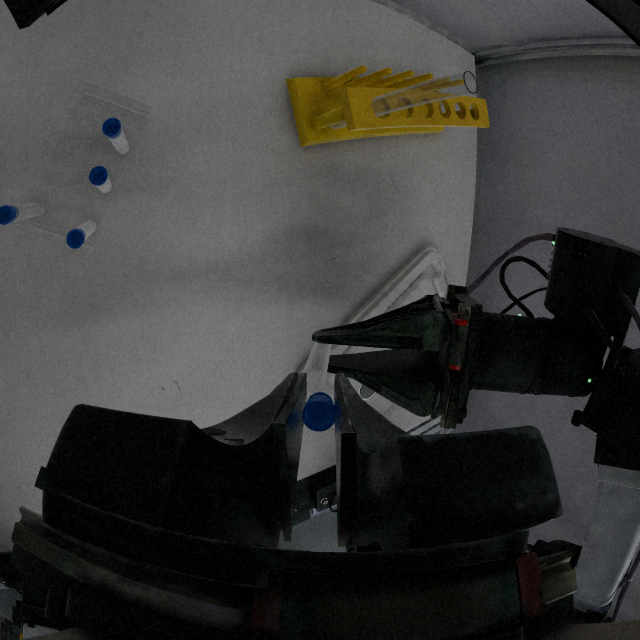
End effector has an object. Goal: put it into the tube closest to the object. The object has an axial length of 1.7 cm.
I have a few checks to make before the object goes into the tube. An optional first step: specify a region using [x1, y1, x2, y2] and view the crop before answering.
[270, 370, 370, 470]
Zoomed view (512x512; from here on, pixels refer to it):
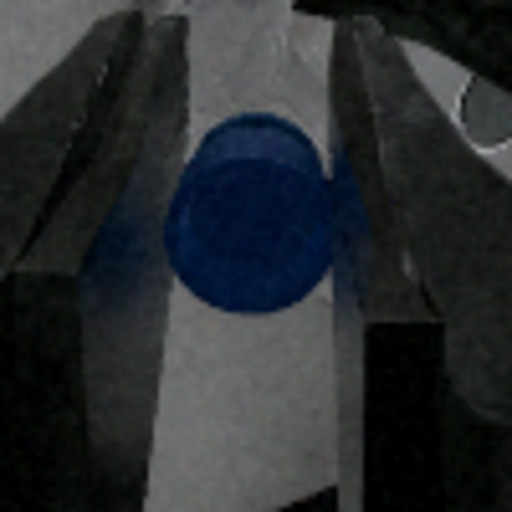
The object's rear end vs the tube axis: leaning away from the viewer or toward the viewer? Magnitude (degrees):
Toward, 8.2°
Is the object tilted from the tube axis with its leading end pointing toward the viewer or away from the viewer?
Away
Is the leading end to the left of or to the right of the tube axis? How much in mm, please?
Right, 6 mm
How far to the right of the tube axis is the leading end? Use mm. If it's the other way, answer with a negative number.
6
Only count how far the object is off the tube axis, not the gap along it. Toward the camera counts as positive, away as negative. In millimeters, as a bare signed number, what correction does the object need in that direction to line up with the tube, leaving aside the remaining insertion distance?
3
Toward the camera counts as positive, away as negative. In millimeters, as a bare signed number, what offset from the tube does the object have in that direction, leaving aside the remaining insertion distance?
-3
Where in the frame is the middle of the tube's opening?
(218, 57)
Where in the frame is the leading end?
(257, 168)
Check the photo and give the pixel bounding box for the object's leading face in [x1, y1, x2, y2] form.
[192, 107, 322, 228]
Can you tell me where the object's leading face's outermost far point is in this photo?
(243, 227)
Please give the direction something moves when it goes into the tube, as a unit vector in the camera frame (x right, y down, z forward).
[0.08, -0.20, 0.98]
